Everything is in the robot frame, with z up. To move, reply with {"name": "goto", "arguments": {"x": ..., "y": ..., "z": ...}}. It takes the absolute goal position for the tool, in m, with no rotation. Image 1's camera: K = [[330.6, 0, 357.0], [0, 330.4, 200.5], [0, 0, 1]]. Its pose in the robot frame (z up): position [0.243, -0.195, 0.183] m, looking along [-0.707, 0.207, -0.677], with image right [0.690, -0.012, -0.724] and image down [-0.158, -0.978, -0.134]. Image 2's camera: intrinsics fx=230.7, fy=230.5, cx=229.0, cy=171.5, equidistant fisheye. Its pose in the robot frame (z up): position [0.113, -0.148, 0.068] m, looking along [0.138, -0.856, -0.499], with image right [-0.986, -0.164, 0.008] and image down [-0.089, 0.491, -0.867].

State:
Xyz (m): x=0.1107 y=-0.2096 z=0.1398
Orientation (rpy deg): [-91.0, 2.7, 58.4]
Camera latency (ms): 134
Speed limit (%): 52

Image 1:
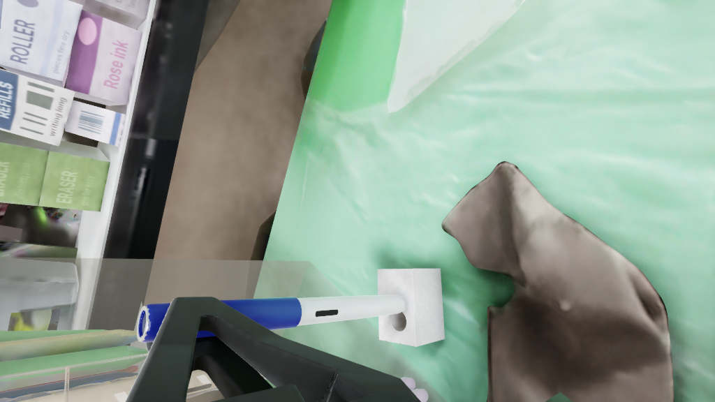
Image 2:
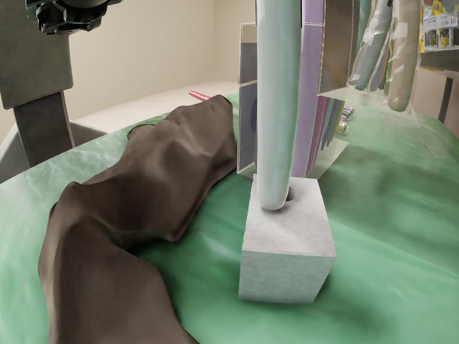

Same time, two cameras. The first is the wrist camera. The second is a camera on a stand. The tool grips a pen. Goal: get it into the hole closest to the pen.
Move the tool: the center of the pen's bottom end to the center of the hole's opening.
{"name": "goto", "arguments": {"x": 0.1065, "y": -0.2200, "z": 0.1384}}
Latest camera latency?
134 ms
